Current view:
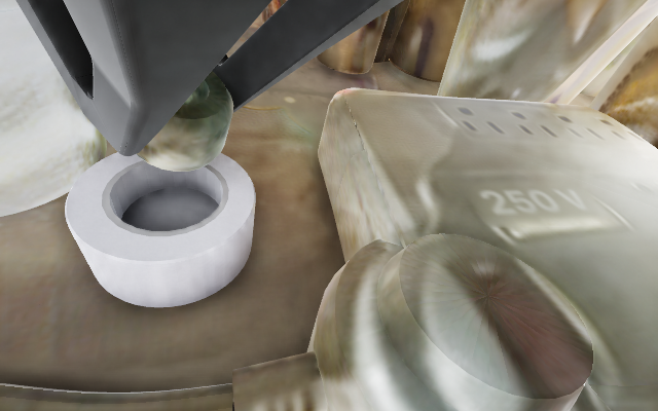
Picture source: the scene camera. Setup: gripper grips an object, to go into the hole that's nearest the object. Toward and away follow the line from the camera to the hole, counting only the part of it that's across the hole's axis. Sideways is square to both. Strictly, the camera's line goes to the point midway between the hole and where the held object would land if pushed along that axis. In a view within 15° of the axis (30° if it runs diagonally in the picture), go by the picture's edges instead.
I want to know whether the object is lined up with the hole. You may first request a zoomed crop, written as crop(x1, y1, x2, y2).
crop(70, 50, 270, 250)
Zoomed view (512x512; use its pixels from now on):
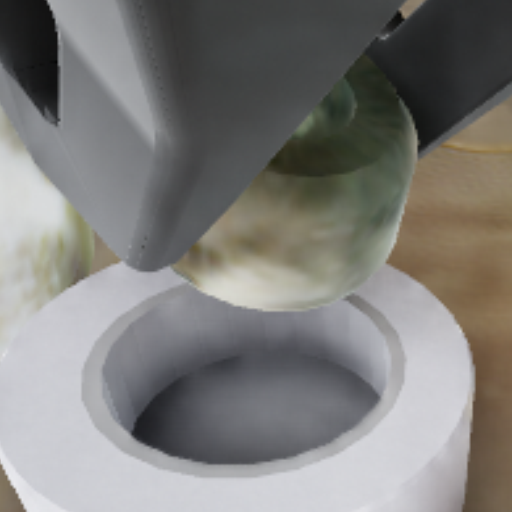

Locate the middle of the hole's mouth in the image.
(254, 363)

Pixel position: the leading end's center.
(270, 223)

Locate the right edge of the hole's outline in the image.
(389, 348)

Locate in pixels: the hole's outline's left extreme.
(99, 380)

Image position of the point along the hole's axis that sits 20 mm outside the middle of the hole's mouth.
(222, 181)

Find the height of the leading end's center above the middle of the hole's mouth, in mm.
6.7 mm

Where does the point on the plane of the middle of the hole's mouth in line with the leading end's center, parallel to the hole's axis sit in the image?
(277, 275)

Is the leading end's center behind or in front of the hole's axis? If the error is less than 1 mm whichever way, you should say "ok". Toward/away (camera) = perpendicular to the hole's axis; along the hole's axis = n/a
Behind

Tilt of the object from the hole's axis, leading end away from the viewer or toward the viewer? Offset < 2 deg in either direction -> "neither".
Away

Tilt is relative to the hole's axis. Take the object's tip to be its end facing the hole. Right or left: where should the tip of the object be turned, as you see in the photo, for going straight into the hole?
right

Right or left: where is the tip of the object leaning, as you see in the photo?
left
